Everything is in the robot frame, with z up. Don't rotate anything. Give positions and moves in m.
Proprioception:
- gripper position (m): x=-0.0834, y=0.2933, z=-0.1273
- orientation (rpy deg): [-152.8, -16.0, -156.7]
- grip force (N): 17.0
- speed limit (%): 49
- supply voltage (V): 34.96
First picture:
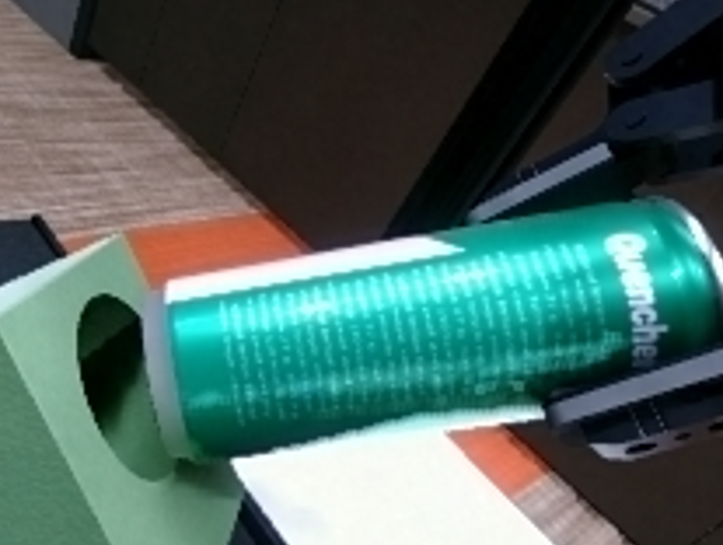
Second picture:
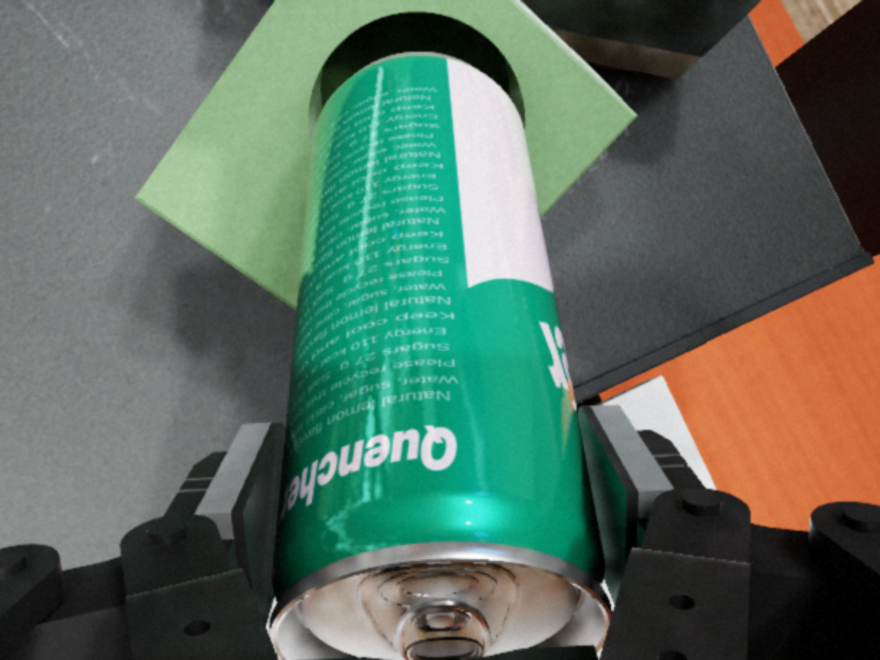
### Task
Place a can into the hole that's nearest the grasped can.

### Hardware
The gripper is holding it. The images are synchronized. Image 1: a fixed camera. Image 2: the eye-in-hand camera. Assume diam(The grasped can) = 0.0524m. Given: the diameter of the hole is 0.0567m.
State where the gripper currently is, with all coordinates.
x=-0.0834, y=0.2933, z=-0.1273
